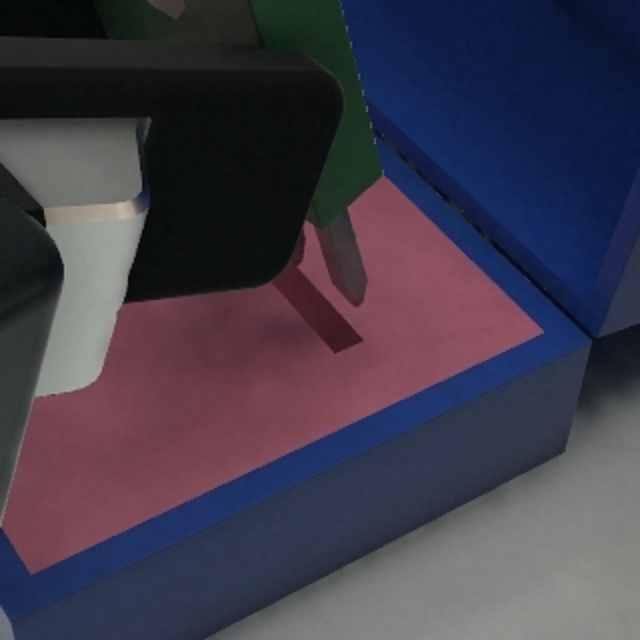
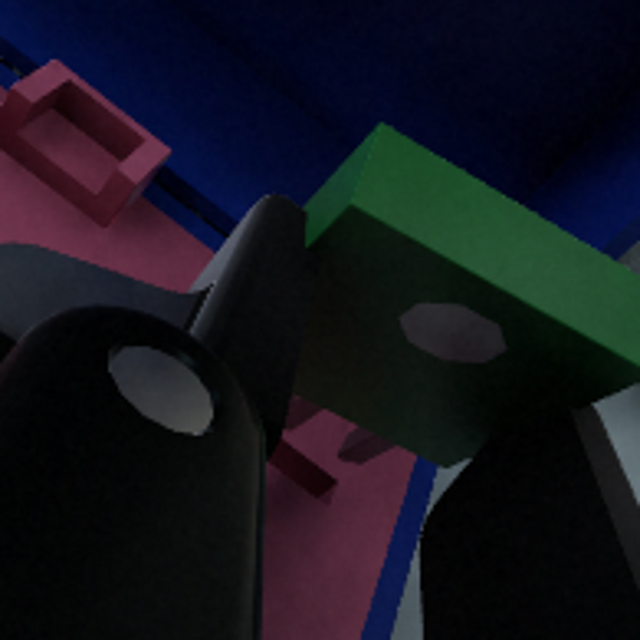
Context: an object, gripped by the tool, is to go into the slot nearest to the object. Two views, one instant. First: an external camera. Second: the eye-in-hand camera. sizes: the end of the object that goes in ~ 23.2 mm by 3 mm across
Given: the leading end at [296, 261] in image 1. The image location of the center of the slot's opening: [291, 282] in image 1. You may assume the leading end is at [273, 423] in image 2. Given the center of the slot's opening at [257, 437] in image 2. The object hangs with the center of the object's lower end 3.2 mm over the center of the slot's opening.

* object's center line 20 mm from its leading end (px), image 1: [253, 139]
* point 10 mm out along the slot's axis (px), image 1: [292, 216]
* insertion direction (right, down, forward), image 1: [-0.04, 0.65, 0.76]
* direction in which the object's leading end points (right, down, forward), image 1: [0.19, 0.53, 0.82]
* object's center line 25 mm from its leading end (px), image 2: [363, 360]
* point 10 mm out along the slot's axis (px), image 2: [299, 398]
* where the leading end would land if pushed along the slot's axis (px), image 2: [261, 435]
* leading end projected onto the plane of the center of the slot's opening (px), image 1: [296, 281]
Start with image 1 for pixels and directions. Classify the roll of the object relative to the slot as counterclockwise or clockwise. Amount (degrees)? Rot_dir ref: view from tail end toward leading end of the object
11° counterclockwise
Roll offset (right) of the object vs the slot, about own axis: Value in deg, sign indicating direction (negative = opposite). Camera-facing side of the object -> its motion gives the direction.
11
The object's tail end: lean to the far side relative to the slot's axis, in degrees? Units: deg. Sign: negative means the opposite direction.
-8
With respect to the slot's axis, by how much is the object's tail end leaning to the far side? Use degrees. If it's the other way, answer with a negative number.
-8
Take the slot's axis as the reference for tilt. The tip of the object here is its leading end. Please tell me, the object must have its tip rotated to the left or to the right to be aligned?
To the left.
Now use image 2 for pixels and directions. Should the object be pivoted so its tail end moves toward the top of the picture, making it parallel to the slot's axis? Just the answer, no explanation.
yes
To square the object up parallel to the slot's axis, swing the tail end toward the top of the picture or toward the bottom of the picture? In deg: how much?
3° up
